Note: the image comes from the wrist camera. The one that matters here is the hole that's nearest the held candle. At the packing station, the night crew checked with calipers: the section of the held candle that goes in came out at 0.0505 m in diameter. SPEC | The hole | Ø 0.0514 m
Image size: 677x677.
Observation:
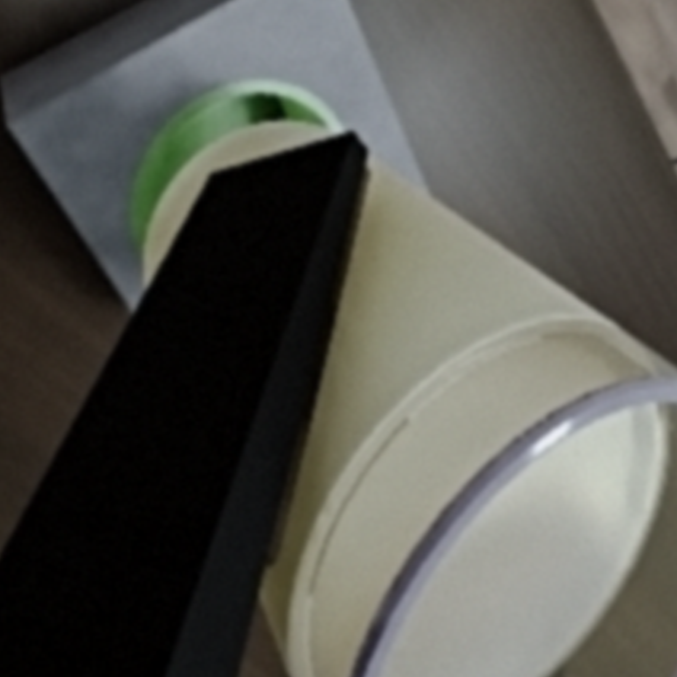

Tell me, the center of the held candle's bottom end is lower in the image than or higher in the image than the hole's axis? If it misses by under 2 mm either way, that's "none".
higher
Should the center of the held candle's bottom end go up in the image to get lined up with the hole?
no
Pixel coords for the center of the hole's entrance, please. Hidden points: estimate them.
(250, 194)
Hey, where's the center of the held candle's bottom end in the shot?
(266, 236)
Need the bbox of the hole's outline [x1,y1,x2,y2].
[145, 92, 342, 292]
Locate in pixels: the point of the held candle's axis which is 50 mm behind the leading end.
(396, 399)
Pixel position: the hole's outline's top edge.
(248, 93)
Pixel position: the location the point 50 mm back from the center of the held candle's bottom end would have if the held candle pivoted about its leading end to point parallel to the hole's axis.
(403, 392)
